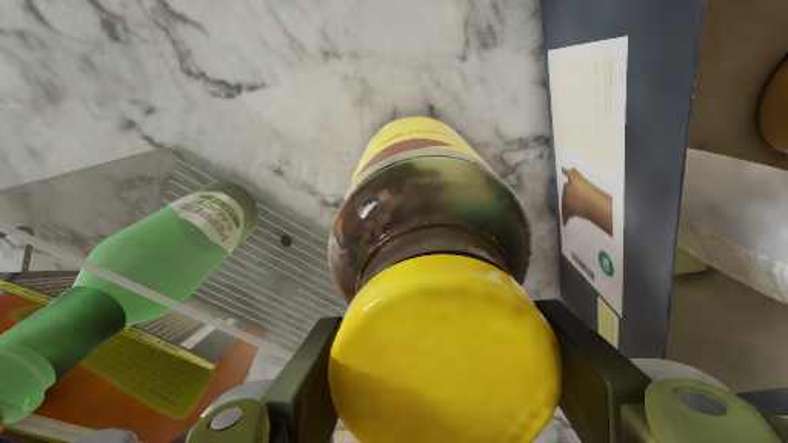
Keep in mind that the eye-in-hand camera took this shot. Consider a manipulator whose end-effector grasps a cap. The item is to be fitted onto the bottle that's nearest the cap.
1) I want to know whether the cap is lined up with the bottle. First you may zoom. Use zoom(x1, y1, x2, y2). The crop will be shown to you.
zoom(260, 133, 570, 443)
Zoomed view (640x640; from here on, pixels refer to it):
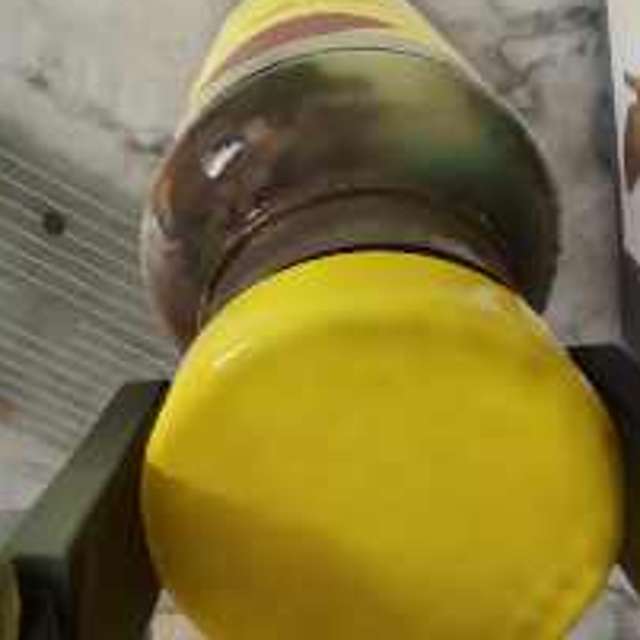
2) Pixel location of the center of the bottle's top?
(368, 390)
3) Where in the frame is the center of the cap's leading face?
(369, 443)
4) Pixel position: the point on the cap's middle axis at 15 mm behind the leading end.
(381, 529)
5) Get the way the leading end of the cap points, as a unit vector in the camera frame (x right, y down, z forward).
[0.05, -0.26, 0.96]
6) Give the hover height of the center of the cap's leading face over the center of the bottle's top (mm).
6.5 mm
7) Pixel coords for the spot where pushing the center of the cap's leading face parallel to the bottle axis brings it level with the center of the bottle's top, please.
(364, 407)
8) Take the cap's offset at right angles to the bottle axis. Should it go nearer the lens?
Yes
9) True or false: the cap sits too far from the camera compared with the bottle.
True
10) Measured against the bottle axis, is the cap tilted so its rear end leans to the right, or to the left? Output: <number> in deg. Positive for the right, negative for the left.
0
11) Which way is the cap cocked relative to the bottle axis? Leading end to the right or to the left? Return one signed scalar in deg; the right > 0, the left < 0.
0
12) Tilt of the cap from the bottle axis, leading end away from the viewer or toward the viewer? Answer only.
Away
